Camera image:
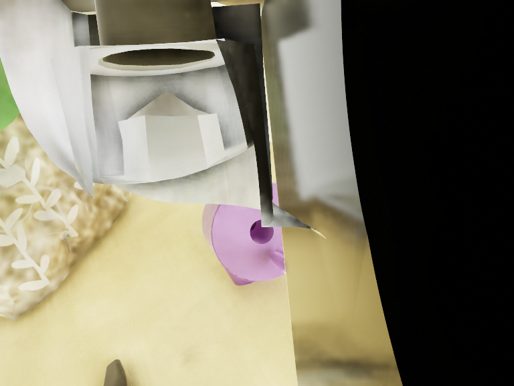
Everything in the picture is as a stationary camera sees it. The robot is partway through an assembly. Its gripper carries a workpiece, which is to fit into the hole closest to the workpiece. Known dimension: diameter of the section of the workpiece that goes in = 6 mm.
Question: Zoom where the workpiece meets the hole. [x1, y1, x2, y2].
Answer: [220, 200, 330, 310]
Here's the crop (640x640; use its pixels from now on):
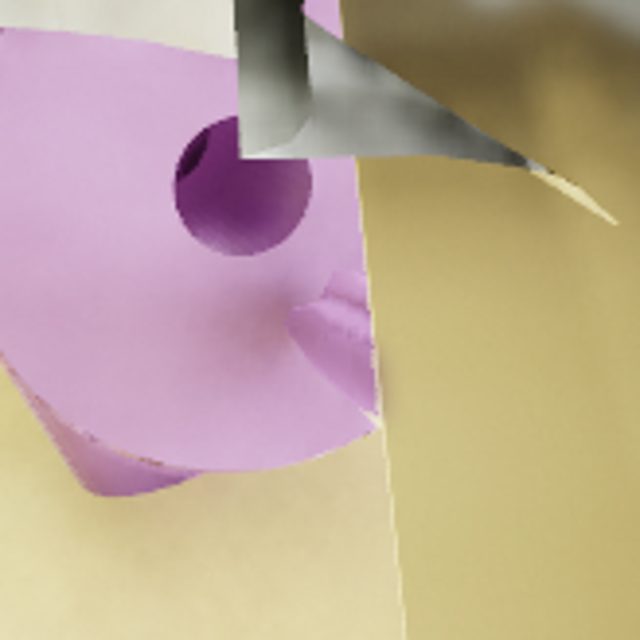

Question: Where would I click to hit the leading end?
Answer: x=327, y=314

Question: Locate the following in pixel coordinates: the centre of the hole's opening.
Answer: x=243, y=185

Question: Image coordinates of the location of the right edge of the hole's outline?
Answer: x=312, y=183

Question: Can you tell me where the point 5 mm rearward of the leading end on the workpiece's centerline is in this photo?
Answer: x=342, y=324

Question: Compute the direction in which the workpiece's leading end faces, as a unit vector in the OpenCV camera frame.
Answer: [-0.12, 0.02, 0.99]

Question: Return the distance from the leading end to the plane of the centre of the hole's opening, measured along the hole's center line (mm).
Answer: 2

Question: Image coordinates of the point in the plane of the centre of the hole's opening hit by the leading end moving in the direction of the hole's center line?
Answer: x=317, y=307

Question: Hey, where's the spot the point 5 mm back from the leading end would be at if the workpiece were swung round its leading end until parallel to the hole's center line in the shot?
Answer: x=351, y=331

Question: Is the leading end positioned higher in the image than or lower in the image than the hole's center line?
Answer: Lower

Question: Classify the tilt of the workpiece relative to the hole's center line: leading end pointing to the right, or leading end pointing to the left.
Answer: Right

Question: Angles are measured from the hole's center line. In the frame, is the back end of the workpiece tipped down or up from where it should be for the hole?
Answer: up

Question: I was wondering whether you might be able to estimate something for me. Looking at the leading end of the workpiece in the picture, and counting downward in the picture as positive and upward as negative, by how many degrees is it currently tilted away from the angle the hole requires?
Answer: +5°

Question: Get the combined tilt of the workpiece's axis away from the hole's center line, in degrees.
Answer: 8
